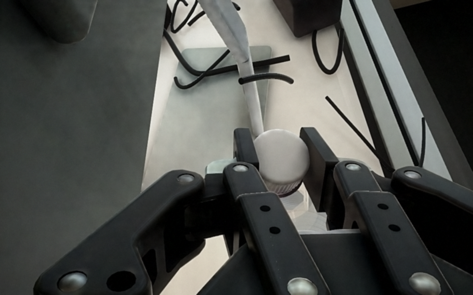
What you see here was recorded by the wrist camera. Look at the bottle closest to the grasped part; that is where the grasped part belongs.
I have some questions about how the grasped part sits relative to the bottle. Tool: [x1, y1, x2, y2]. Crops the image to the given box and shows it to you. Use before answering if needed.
[220, 110, 350, 240]
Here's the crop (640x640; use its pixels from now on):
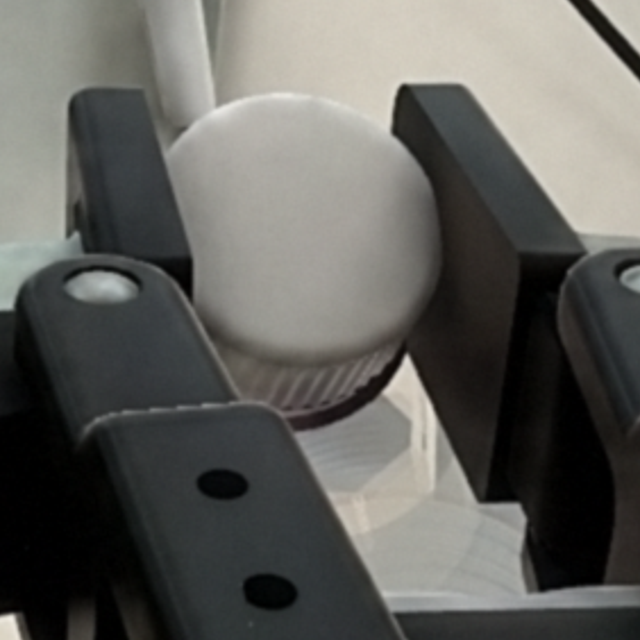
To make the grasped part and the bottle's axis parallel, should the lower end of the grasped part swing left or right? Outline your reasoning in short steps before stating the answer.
Lower end at [265, 295]
10 mm back along its center line: [284, 251]
If it were straight, that would be at [249, 242]
The difference has a component of 31.2 px right
At about 11.46 px/mm, that's 31.2 / 11.46 = 2.7 mm
Its tail end leans asin(2.7 / 10) = 16° that way, so its lower end points left
Answer: right
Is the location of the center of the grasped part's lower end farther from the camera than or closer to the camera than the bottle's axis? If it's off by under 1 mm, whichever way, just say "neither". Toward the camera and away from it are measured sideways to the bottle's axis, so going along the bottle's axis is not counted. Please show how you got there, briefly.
Lower end at [265, 295], bottle at [323, 409]
Gap along the axis ≈ 18.1 mm
Pushed straight on, it lands at [290, 379]
Its miss has a component of 37.4 px farther from the camera
Scale that way ≈ 9.13 px/mm
Offset = 37.4 / 9.13 = 4.1 mm
Answer: farther
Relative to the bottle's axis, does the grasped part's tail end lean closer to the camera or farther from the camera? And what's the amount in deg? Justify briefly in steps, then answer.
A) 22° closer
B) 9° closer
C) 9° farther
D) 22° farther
Lower end at [265, 295]
10 mm back along its center line: [284, 251]
If it were straight, that would be at [249, 242]
The difference has a component of 15.3 px closer to the camera
At about 9.86 px/mm, that's 15.3 / 9.86 = 1.6 mm
Its tail end leans asin(1.6 / 10) = 9° that way, so its lower end points farther from the camera
Answer: B
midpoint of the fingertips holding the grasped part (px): [260, 178]
